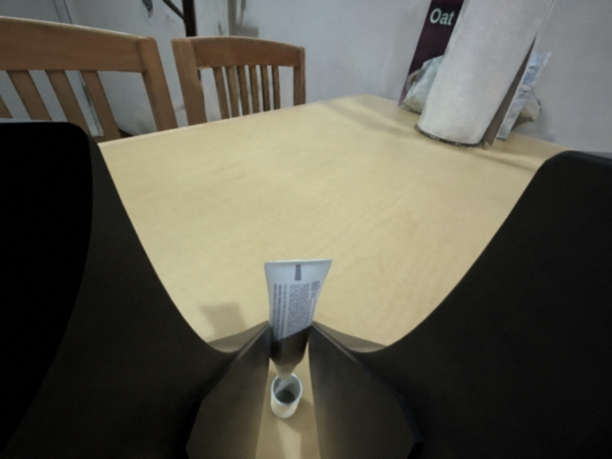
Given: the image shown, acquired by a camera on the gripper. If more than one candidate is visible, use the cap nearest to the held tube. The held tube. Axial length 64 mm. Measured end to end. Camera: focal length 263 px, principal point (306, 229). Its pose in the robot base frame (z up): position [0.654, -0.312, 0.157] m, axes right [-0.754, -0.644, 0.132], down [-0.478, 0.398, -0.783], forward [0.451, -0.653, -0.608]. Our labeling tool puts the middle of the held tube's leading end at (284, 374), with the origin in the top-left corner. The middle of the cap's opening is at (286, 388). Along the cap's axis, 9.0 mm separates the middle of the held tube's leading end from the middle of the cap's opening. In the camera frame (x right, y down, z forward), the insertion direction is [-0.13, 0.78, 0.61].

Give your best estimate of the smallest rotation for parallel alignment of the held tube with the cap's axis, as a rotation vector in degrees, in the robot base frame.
[-8, -7, 0]

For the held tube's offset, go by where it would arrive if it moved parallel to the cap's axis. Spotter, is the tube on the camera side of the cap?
No

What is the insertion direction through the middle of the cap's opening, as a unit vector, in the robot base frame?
[0.00, 0.00, -1.00]

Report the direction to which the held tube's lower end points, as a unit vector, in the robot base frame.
[-0.12, 0.13, -0.98]

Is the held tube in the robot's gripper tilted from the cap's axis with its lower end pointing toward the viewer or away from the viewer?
toward

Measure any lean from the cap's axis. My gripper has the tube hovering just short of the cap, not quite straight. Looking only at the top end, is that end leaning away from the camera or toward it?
Away from the camera.
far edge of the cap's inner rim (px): (289, 374)
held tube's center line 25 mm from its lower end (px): (289, 336)
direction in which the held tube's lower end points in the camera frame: [-0.12, 0.88, 0.46]
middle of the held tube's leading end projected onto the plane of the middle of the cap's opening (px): (282, 382)
